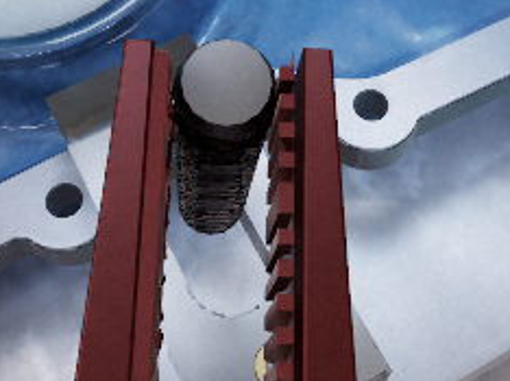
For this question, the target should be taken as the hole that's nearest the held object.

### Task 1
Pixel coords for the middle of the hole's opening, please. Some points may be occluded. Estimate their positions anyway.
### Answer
x=201, y=215

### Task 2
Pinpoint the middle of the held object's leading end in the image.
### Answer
x=211, y=201

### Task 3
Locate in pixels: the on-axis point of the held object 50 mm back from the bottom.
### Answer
x=218, y=145

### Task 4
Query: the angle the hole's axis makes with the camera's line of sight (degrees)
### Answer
20 degrees

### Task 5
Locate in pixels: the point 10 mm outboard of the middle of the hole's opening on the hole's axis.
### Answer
x=197, y=199

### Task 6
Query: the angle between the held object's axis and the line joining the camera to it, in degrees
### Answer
11 degrees

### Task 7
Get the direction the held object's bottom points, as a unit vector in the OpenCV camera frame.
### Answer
[-0.08, 0.33, 0.94]

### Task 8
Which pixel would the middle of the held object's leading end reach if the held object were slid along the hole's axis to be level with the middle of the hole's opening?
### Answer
x=212, y=208

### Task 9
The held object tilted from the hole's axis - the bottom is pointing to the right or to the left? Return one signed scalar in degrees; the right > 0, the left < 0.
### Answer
-3

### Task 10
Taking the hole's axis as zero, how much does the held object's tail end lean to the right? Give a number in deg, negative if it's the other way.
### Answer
+3

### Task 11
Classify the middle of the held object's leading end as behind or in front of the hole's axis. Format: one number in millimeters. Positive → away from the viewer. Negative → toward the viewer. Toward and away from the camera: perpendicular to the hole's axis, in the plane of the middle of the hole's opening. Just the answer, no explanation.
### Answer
+1

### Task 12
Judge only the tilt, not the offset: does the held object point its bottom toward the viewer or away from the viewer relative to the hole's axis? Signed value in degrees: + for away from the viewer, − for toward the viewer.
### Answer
+10

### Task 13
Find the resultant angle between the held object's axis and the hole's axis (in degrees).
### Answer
11 degrees
